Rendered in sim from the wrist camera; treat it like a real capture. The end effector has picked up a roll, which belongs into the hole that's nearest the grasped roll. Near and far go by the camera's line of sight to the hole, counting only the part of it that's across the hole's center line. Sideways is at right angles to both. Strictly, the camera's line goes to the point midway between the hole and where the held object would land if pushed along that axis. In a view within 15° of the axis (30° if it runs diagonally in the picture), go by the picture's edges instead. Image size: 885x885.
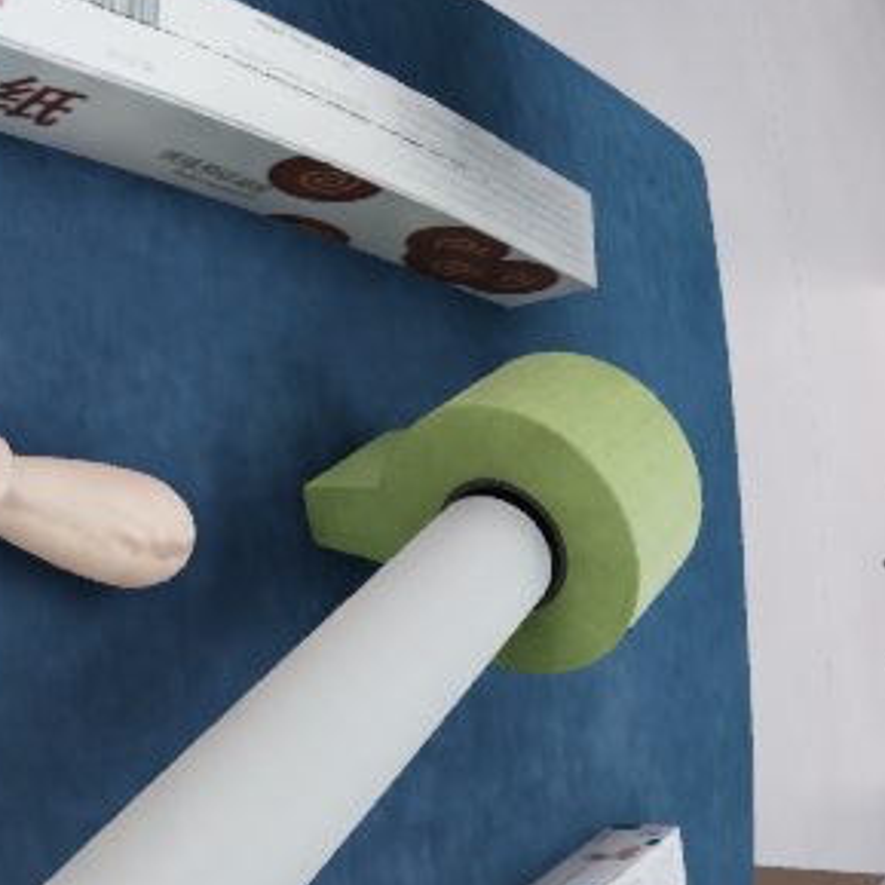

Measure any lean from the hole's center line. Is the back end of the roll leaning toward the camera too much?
Yes
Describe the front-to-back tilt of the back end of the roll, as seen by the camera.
Leaning toward the camera
